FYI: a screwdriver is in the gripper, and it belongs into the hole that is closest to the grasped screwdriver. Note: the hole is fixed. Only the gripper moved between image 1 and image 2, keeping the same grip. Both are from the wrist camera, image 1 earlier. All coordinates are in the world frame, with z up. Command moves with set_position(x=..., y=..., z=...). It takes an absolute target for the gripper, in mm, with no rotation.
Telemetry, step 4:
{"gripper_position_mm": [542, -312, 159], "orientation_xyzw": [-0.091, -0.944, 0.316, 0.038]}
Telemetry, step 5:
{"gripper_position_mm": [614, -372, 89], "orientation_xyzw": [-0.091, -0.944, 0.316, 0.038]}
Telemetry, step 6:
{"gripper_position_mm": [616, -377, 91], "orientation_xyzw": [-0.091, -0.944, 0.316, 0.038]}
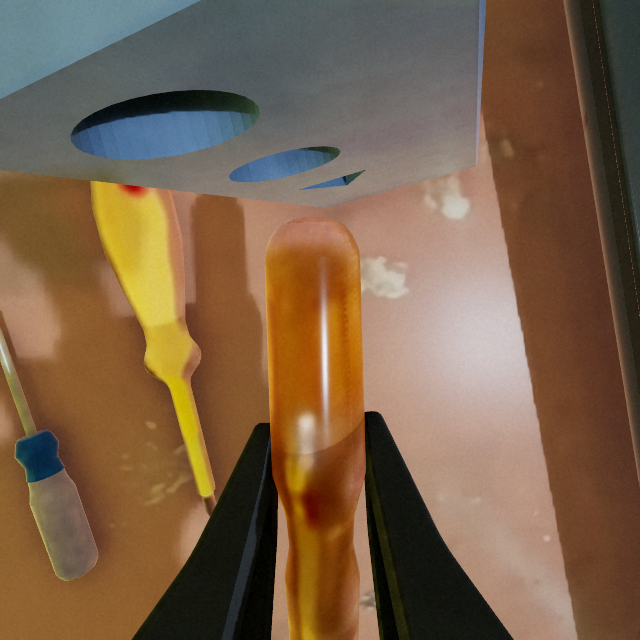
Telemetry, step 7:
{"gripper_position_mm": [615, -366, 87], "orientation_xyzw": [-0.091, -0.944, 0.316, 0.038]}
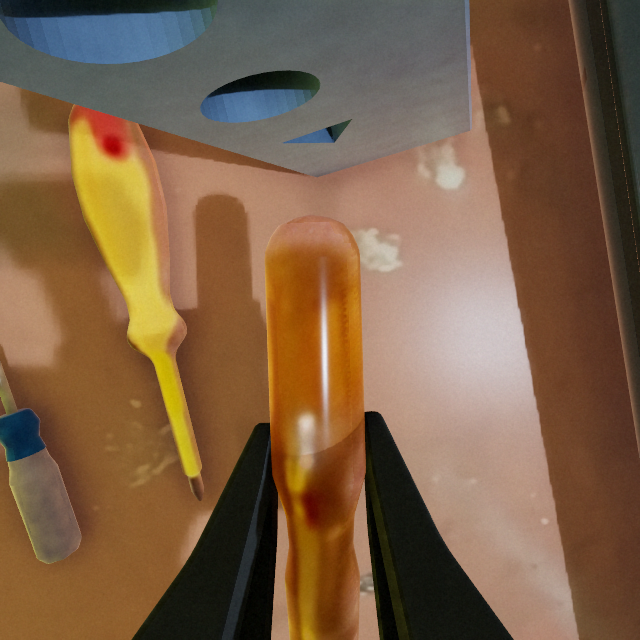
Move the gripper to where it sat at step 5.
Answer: set_position(x=614, y=-372, z=89)
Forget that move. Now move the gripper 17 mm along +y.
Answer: set_position(x=615, y=-349, z=87)
